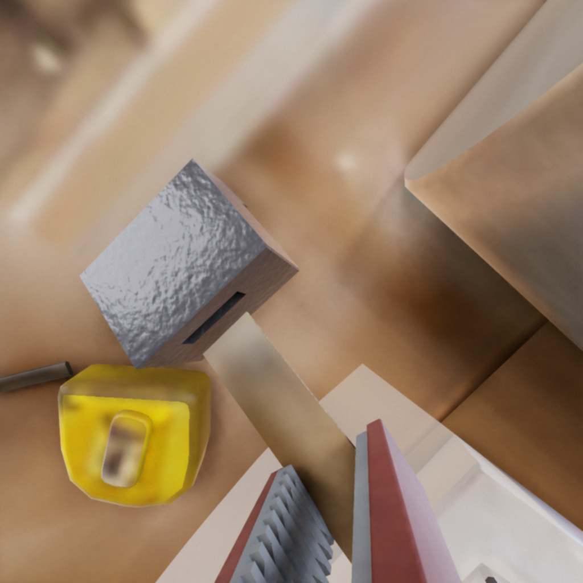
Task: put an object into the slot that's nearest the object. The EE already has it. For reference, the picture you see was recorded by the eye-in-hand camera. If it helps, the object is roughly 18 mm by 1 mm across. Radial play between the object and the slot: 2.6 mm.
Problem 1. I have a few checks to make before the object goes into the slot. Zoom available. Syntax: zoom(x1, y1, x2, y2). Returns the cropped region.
zoom(110, 220, 420, 530)
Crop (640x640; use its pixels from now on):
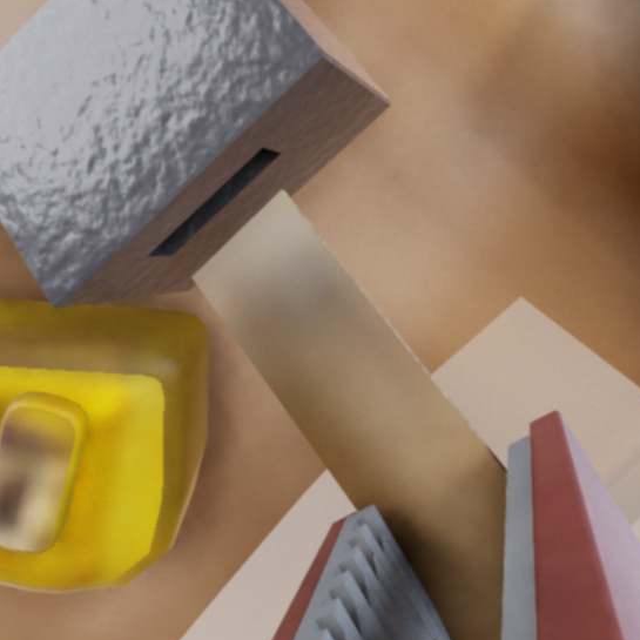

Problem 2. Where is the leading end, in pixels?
(237, 234)

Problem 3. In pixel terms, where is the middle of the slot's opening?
(215, 204)

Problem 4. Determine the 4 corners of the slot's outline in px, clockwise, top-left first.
(147, 256), (262, 147), (281, 153), (171, 255)

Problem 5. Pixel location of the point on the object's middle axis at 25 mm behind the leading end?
(350, 384)

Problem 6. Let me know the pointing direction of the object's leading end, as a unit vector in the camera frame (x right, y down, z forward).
[-0.63, -0.73, 0.28]

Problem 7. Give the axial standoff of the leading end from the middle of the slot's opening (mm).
6.9

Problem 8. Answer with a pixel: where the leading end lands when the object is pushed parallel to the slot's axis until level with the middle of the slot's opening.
(209, 196)

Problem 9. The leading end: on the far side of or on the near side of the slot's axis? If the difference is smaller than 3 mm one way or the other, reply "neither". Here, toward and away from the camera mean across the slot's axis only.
Near side

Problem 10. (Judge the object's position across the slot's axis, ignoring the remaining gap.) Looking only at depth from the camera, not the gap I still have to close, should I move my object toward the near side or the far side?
Toward the far side.

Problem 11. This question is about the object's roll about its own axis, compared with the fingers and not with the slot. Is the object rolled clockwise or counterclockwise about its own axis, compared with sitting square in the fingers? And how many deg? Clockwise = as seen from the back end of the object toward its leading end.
0.9° counterclockwise

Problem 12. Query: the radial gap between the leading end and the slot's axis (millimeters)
3.6
